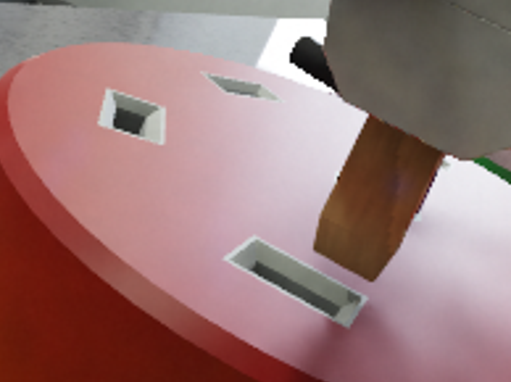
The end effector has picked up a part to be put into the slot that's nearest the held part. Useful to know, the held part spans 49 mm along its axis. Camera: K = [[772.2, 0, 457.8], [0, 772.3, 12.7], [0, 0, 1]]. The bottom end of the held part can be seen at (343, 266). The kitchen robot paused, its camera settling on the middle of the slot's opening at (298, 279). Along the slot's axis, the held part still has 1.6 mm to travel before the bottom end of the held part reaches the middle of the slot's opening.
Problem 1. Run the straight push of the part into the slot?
Not yet. Tilt the part's top 5.7° towards the camera, pivoting on its lower end. Twist it 2.9° counterclockwise, as seen from its top. Shift the part 3.6 mm left and 4.0 mm towards the camera. Then push it straight in.
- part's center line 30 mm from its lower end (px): (464, 12)
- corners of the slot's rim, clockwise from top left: (236, 260), (258, 243), (356, 296), (341, 319)
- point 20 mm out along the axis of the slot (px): (383, 103)
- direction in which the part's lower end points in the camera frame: [-0.43, 0.90, -0.04]
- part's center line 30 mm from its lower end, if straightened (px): (466, 13)
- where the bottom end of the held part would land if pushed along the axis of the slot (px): (336, 278)
